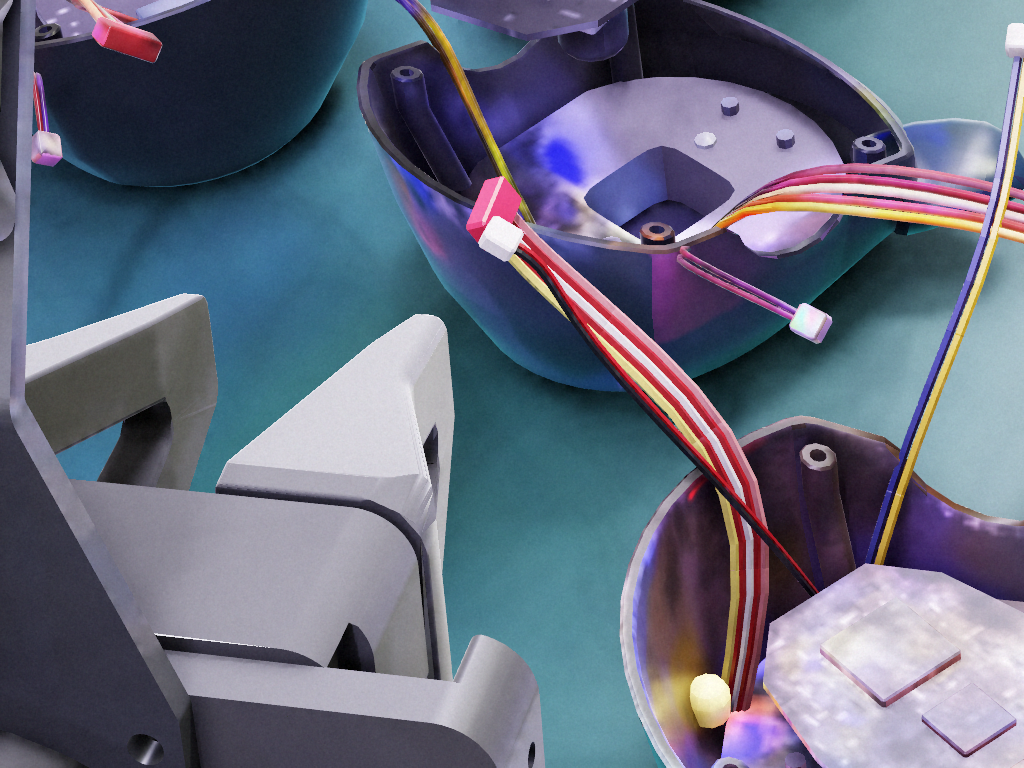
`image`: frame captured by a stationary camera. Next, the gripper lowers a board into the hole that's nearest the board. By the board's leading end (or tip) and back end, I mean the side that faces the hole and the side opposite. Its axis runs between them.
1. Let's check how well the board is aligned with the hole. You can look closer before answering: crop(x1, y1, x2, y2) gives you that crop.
crop(420, 0, 850, 430)
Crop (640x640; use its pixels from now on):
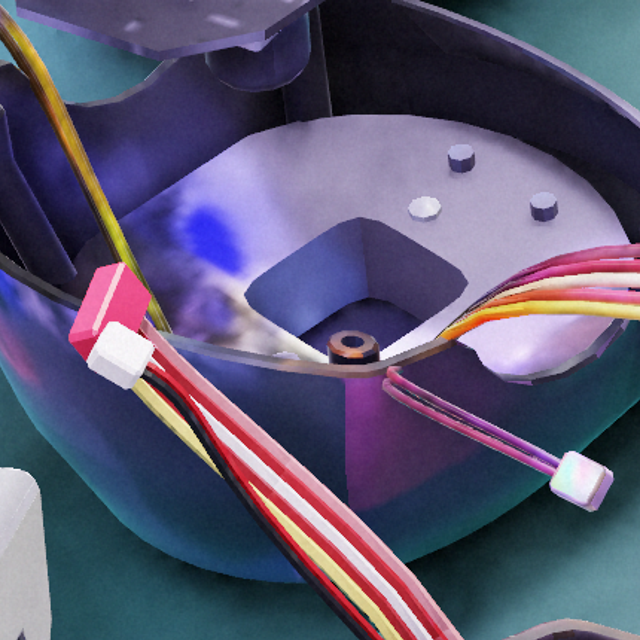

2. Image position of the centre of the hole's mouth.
[355, 289]

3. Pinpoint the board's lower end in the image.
[258, 66]

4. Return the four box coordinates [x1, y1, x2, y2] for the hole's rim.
[228, 207, 483, 373]

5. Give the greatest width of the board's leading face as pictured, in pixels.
106 px

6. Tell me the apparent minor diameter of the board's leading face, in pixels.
60 px

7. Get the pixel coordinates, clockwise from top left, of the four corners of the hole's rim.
[228, 295], [359, 207], [483, 282], [351, 373]

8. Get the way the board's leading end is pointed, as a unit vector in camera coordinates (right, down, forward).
[0.08, 0.76, 0.65]

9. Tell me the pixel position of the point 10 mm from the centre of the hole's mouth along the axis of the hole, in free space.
[347, 223]

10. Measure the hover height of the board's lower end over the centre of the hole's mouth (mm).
30.1 mm

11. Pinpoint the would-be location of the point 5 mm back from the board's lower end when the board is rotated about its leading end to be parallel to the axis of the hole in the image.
[254, 31]

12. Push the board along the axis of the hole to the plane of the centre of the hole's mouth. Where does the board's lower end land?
[285, 269]

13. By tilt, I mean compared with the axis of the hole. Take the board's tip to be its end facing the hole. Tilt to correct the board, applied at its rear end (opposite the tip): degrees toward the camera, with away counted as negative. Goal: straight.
2.2°

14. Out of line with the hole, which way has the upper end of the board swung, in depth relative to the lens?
Away from the lens

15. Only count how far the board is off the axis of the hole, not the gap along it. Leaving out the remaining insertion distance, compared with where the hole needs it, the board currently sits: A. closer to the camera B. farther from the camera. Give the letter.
B

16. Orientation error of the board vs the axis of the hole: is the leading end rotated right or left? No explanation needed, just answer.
left

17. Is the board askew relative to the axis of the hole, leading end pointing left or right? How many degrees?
left, 2.4°

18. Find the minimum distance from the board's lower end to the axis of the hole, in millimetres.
9.5 mm
